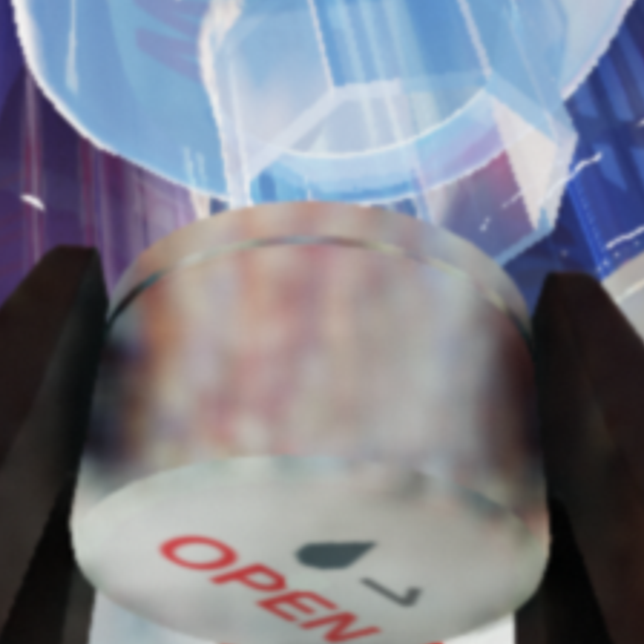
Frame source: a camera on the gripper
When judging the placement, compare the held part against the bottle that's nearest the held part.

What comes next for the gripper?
Swing the held part's rear end 10.3° to the right and 3.7° further from the camera, pivoting on its leading end. Shift the held part 0.0083 m to the right and 0.0068 m nearer to the camera. Then slide it straight on.
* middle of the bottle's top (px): [401, 207]
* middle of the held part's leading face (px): [318, 342]
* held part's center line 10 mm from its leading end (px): [313, 455]
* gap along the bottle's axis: 0.0055 m
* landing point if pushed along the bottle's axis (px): [308, 285]
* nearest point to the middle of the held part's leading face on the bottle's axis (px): [417, 265]
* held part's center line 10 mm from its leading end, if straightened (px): [339, 456]
